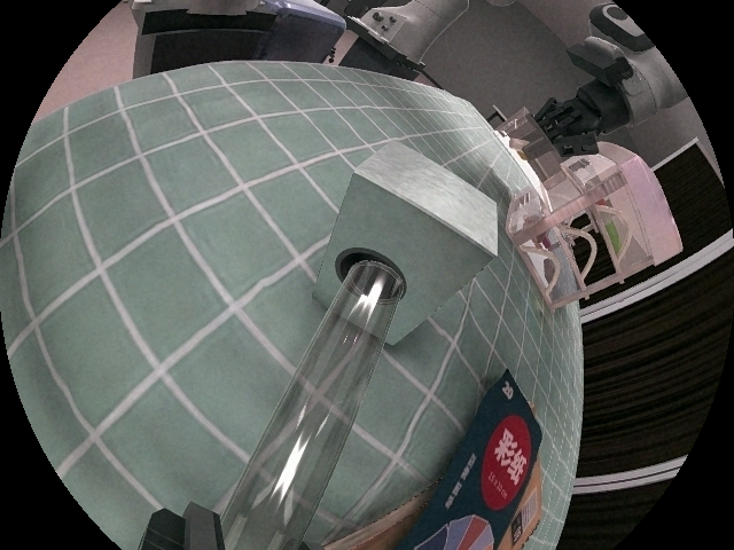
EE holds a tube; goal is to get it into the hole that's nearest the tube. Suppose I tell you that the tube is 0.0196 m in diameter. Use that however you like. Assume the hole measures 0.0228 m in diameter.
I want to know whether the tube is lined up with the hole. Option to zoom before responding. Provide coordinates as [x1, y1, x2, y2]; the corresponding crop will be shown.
[170, 220, 500, 550]
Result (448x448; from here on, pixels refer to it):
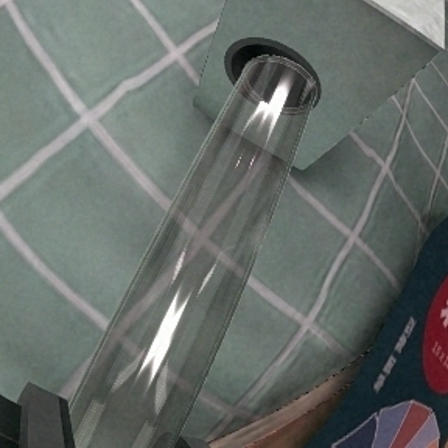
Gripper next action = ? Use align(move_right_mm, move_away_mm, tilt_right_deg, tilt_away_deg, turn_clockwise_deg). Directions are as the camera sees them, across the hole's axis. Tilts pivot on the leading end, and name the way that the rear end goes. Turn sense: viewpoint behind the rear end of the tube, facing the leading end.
align(-2.5, 1.9, -4, 1, 0)
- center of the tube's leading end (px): [279, 84]
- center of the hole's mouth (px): [270, 79]
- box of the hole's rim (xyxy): [230, 44, 313, 110]
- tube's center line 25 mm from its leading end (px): [241, 169]
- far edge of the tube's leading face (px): [267, 104]
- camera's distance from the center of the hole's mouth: 8.8 cm
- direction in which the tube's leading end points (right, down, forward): [0.33, -0.69, 0.65]
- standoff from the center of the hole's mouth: 1 mm
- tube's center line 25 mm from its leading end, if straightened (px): [234, 166]
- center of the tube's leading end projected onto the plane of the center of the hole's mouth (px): [281, 80]
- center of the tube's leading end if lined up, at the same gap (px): [268, 83]
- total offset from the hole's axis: 3 mm
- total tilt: 4 degrees
